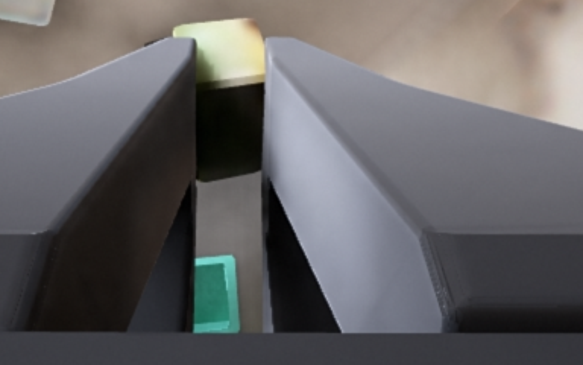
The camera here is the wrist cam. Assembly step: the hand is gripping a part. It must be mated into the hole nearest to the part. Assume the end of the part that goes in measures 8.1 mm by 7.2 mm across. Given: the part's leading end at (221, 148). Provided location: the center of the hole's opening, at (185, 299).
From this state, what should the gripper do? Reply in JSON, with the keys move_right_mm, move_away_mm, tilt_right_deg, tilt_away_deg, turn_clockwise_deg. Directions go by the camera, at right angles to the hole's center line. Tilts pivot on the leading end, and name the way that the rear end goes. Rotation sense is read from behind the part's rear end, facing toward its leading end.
{"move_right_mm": -5.2, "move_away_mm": -5.5, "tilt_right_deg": -5, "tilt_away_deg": 11, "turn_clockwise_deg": 9}
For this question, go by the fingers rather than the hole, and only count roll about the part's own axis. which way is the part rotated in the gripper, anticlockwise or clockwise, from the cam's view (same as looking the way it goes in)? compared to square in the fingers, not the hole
anticlockwise
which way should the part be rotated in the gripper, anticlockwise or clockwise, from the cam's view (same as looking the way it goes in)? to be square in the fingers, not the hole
clockwise
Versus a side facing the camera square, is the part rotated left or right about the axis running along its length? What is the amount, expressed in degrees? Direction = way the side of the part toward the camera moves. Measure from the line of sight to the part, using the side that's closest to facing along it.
12 degrees right
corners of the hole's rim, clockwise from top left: (142, 270), (225, 261), (230, 329), (142, 338)
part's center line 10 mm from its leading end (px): (221, 71)
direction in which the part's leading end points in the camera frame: [-0.02, 0.71, 0.70]
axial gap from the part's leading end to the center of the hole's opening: 12 mm
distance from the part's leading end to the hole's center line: 8 mm
